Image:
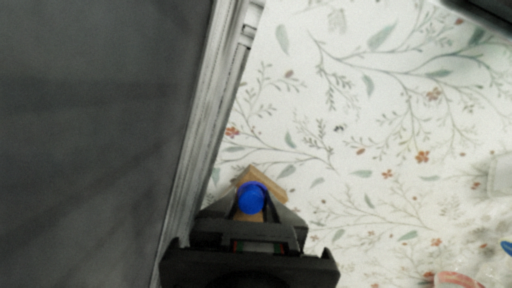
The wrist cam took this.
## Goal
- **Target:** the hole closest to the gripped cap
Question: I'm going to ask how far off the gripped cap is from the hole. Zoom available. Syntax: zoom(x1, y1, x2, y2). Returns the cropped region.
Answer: zoom(200, 150, 300, 250)
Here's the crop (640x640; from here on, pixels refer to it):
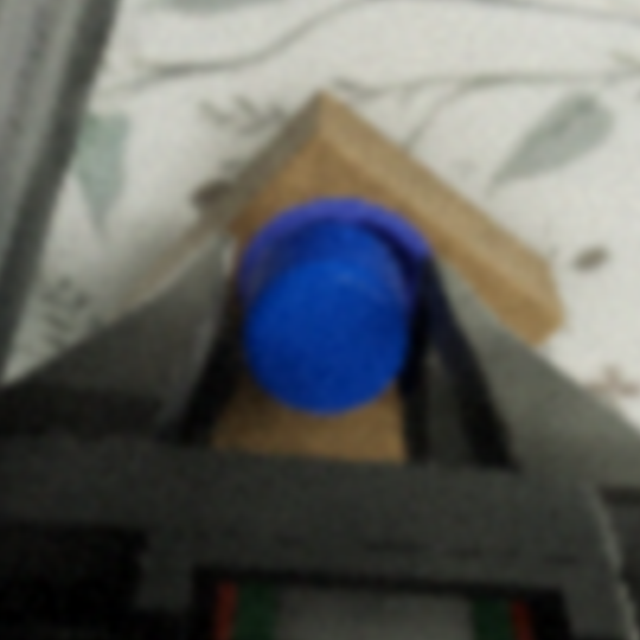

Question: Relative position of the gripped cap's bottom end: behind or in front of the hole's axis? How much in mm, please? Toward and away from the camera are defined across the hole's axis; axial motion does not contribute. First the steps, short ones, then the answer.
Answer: Leading end at x=325, y=292, hole at x=338, y=286
Gap along the axis ≈ 2.7 mm
Pushed straight in, it lands at x=326, y=284
Its miss has a component of 2.1 px toward the viewer
Scale that way ≈ 4.34 px/mm
Offset = 2.1 / 4.34 = 0.5 mm
So: 0.5 mm in front

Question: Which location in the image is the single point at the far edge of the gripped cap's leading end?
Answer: x=323, y=363

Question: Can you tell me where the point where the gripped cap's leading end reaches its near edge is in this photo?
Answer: x=328, y=220

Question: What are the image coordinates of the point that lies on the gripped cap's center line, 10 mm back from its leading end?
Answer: x=325, y=321

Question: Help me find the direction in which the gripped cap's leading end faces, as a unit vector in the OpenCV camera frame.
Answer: [-0.02, -0.20, 0.98]

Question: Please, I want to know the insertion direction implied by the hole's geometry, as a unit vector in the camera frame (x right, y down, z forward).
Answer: [0.00, -0.31, 0.95]

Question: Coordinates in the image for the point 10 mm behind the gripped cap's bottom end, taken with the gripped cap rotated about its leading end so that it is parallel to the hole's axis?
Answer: x=324, y=327
